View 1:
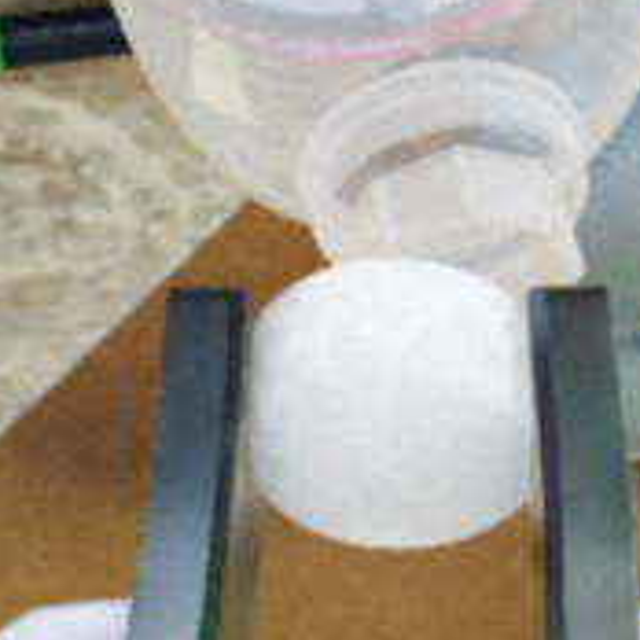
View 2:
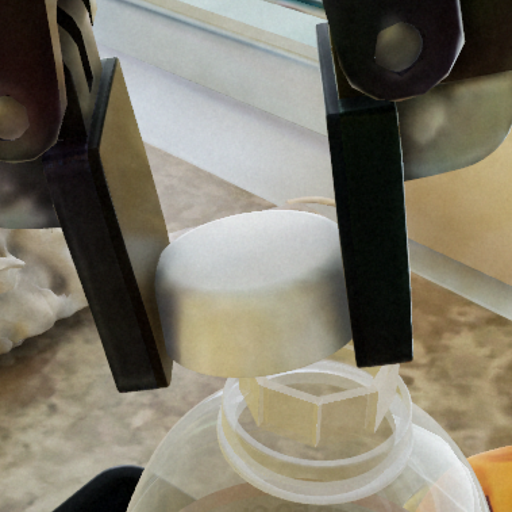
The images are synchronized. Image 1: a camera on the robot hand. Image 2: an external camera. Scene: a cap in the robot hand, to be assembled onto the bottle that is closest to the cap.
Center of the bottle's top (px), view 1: [468, 286]
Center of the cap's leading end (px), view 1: [395, 364]
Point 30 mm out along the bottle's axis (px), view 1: [541, 602]
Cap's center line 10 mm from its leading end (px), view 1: [393, 455]
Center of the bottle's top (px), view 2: [319, 349]
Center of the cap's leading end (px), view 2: [262, 323]
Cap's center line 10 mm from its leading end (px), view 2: [250, 254]
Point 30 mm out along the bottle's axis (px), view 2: [331, 154]
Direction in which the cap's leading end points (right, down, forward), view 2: [0.19, 0.87, 0.45]
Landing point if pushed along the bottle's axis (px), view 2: [261, 357]
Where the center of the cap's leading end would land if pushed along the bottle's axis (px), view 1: [385, 310]

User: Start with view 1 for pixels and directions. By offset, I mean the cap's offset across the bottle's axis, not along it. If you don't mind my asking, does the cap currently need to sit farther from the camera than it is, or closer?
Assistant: closer

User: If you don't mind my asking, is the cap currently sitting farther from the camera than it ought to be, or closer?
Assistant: farther

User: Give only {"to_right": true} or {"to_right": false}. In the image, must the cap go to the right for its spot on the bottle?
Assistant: {"to_right": true}

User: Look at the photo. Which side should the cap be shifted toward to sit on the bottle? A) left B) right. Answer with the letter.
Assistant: B

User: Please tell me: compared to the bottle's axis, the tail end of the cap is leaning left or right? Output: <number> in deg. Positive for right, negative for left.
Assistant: -8

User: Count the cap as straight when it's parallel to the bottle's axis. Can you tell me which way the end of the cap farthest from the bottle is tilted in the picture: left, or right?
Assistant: Left

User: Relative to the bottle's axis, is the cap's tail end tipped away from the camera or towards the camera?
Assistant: Towards
